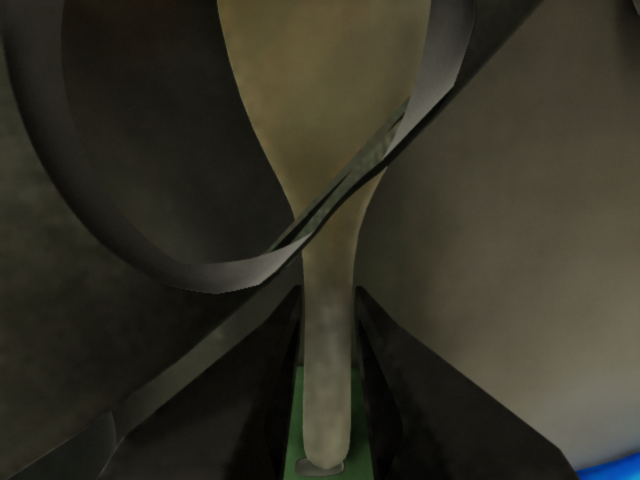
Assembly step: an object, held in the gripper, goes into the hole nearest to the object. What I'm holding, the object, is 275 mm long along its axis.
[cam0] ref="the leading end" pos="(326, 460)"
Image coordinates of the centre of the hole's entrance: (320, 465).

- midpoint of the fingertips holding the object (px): (328, 295)
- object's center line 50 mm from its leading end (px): (327, 390)
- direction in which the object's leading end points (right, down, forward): [0.00, 0.97, 0.24]
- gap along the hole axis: 1.2 mm
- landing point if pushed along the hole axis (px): (326, 461)
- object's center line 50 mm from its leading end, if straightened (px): (327, 400)
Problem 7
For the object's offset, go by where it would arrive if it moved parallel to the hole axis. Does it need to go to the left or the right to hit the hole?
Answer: left
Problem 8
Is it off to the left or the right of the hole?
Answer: right
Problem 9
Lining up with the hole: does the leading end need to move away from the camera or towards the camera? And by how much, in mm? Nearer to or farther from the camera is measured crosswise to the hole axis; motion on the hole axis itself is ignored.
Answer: towards, 1.9 mm
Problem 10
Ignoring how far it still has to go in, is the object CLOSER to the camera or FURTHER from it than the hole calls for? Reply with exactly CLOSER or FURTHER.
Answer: FURTHER
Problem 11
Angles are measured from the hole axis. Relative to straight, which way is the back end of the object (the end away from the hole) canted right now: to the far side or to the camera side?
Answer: Far side
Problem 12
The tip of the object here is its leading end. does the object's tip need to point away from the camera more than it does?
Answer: yes
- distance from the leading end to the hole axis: 4.0 mm
